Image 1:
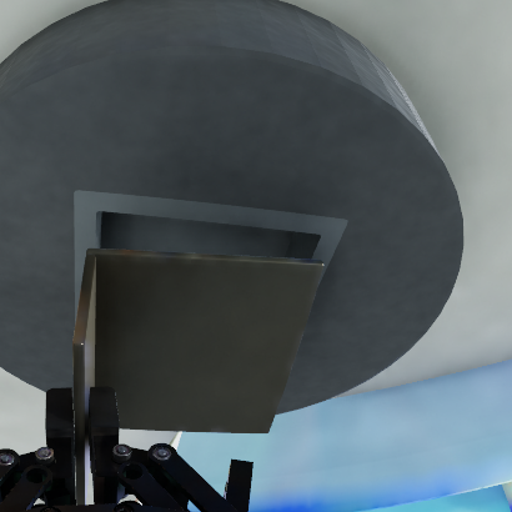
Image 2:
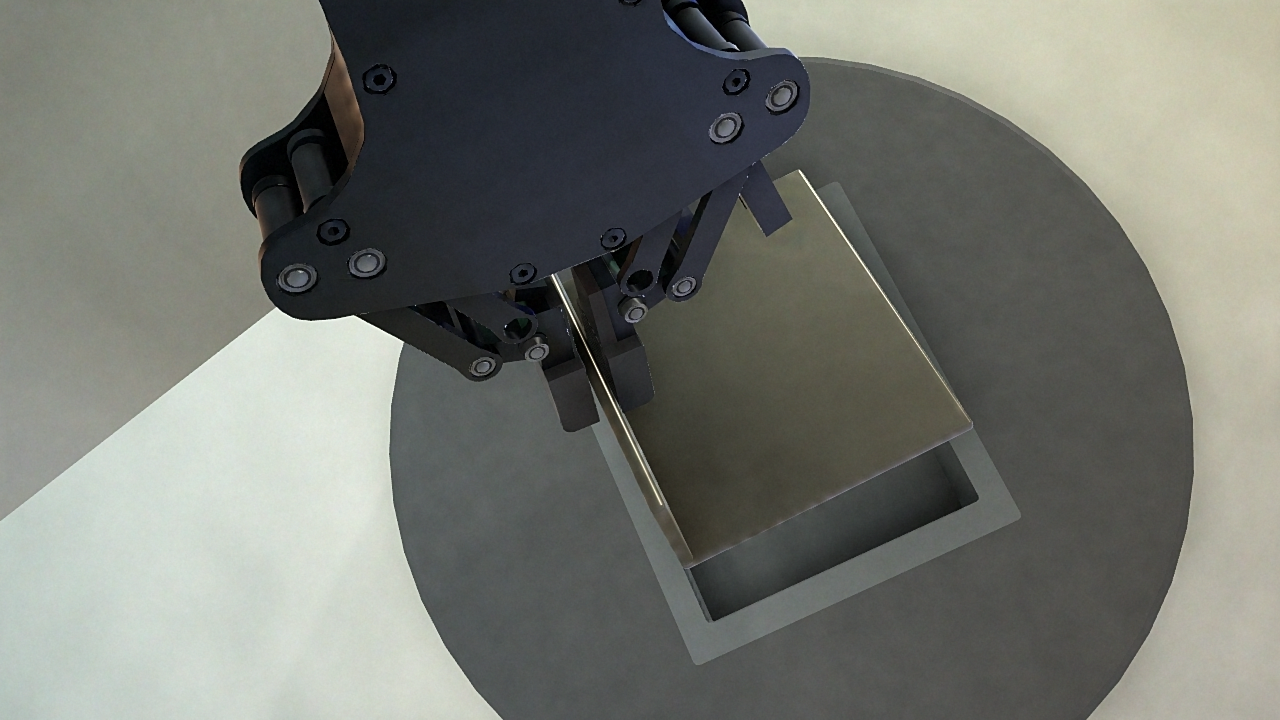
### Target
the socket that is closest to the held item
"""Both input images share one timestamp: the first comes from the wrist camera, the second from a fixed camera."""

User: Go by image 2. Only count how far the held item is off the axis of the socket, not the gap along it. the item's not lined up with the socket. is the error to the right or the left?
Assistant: to the left

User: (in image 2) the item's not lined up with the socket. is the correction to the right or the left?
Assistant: to the right

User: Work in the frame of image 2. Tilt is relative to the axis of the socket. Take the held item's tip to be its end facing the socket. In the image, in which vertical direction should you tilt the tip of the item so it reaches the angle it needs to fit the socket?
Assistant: Up

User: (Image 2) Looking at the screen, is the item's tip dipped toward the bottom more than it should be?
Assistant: Yes

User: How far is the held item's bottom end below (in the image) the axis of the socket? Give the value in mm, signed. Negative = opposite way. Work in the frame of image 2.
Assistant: -8

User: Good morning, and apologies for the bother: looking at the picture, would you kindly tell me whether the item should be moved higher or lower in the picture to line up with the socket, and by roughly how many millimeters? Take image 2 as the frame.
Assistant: Lower, by 8 mm

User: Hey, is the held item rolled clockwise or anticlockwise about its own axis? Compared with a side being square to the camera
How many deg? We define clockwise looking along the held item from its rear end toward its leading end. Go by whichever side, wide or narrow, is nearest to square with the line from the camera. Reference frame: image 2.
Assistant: anticlockwise, 15.7°

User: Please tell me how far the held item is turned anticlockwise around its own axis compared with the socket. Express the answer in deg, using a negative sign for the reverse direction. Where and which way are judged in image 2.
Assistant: 2.1

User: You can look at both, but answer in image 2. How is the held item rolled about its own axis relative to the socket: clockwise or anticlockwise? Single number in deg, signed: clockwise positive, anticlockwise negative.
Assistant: -2.1

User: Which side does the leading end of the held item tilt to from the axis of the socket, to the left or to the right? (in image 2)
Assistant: right
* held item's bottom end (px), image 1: x=192, y=352
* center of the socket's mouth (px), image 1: x=192, y=303
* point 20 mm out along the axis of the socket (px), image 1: x=191, y=348
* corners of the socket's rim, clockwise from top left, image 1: x=96, y=210, x=321, y=234, x=259, y=369, x=91, y=353
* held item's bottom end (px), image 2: x=747, y=356
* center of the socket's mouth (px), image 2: x=770, y=411
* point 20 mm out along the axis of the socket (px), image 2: x=769, y=395
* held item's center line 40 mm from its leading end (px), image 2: x=728, y=267
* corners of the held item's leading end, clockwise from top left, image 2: x=553, y=293, x=800, y=173, x=974, y=429, x=685, y=572
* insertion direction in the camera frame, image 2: [0.13, 0.24, 0.96]
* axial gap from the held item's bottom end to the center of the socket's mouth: 28 mm
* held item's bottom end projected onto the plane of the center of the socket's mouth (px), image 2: x=750, y=382
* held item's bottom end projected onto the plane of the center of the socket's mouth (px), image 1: x=193, y=287

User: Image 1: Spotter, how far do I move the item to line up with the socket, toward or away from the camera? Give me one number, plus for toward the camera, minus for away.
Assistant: -9 mm

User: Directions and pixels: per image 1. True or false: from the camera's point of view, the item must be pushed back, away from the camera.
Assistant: True
